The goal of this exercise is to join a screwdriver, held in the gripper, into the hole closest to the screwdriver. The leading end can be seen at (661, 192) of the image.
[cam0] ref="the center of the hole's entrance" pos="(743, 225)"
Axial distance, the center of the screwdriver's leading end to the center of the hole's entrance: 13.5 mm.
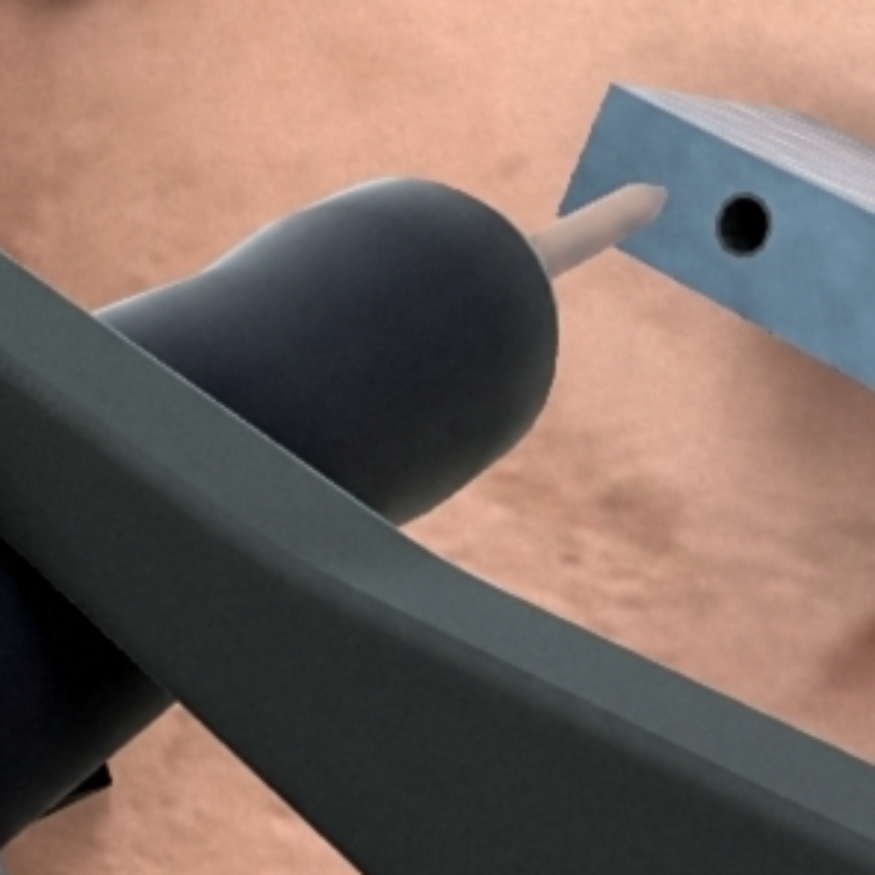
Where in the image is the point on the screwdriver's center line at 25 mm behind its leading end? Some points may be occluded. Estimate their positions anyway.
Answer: (575, 242)
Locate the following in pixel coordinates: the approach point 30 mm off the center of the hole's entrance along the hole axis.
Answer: (586, 215)
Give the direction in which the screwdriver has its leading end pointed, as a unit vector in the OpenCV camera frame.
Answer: [0.38, -0.14, 0.92]
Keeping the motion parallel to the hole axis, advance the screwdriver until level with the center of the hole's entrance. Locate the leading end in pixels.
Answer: (728, 198)
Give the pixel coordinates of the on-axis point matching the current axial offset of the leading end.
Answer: (677, 221)
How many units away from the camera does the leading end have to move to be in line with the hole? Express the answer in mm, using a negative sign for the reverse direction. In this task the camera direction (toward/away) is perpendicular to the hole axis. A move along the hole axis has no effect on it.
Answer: -1.8
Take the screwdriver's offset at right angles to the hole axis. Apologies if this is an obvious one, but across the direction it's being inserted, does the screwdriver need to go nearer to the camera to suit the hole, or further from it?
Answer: nearer
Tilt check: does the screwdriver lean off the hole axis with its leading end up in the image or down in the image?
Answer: up
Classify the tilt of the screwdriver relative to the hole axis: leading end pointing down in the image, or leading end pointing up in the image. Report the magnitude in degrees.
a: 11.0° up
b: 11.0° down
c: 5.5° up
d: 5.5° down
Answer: a
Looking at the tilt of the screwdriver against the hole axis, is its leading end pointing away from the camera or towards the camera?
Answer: away
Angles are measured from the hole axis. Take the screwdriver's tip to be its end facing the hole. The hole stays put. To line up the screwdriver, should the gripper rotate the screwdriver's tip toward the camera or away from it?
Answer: Rotate the tip 12.7° toward the camera.
